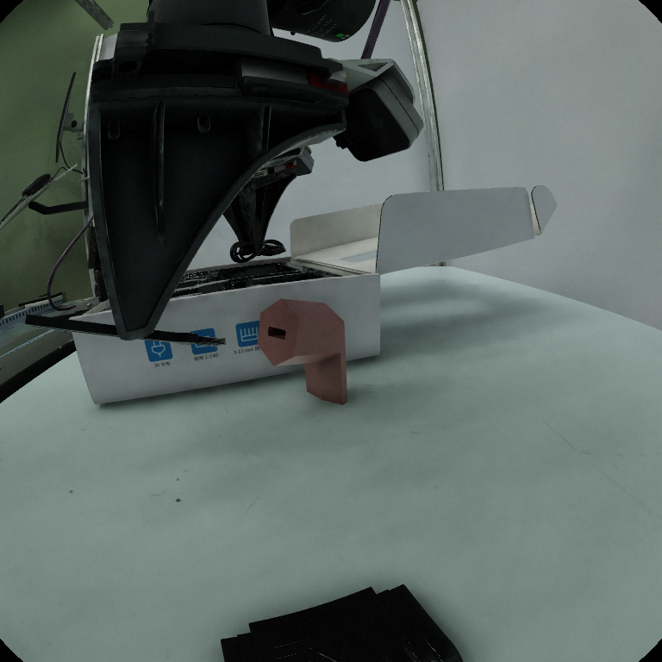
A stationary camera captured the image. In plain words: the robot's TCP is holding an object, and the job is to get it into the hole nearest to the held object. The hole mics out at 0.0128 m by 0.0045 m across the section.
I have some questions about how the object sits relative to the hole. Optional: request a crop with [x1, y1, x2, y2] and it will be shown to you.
[110, 260, 330, 480]
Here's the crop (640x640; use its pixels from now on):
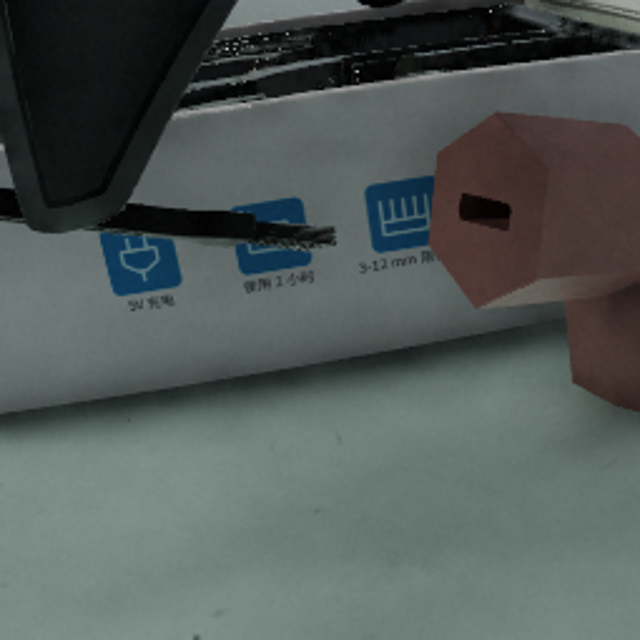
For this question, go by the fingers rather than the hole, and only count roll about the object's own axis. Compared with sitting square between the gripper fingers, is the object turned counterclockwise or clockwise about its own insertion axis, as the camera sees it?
Counterclockwise
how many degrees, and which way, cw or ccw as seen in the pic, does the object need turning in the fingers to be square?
15° cw
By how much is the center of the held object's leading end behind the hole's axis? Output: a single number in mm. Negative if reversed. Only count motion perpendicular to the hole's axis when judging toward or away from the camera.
+2.2
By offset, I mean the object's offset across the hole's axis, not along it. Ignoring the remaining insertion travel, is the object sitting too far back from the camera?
Yes.
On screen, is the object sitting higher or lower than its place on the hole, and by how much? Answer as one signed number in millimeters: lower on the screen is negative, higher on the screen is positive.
-3.9 mm
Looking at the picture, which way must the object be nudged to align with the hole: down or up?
Up
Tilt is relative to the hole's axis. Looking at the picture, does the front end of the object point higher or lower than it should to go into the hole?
lower
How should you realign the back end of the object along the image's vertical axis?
Tilt it down
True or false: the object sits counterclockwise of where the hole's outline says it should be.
True.
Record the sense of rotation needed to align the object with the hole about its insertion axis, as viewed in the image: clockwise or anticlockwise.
clockwise
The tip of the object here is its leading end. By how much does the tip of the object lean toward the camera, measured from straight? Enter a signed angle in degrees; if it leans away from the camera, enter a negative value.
10°
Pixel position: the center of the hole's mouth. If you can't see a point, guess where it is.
(483, 211)
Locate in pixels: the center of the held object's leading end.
(326, 239)
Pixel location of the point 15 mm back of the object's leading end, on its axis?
(226, 229)
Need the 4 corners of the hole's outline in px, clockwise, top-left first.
(460, 192), (512, 203), (509, 232), (457, 218)
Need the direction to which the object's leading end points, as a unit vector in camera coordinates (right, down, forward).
[0.75, 0.11, 0.65]
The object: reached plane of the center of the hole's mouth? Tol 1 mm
no
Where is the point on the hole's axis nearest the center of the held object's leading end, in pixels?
(334, 212)
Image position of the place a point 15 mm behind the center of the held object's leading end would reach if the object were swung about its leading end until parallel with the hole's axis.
(231, 242)
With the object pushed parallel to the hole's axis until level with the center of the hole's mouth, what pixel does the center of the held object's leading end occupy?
(475, 235)
